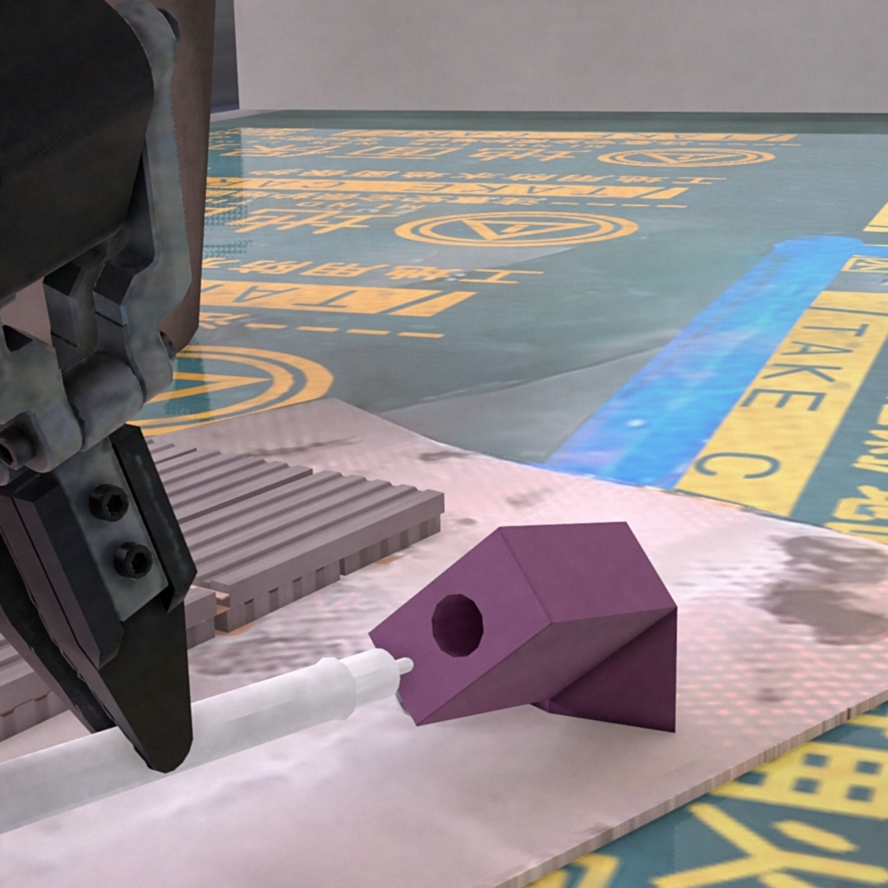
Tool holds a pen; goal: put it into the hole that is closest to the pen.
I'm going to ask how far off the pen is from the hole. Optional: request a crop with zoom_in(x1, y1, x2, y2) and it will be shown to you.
zoom_in(260, 520, 540, 800)
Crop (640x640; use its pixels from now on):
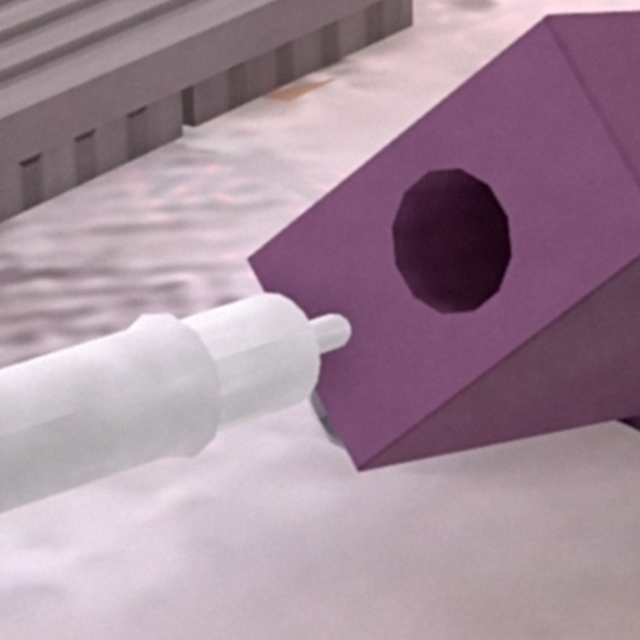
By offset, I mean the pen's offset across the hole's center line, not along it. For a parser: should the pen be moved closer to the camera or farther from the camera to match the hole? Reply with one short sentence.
It should be moved closer to the camera.
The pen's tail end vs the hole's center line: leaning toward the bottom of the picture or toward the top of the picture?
down
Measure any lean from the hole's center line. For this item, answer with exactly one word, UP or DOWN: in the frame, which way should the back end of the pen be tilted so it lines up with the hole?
UP
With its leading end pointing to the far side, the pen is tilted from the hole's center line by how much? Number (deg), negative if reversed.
-6
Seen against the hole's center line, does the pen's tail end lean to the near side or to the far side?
far side
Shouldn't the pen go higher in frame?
Yes
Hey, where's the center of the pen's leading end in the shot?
(345, 327)
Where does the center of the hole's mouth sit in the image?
(451, 241)
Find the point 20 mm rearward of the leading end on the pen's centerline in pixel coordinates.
(178, 382)
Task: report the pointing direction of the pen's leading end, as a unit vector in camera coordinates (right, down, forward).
[0.65, -0.12, 0.75]
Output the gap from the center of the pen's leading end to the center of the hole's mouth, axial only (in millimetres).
14.3
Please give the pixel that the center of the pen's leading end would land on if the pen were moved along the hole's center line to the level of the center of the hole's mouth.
(444, 312)
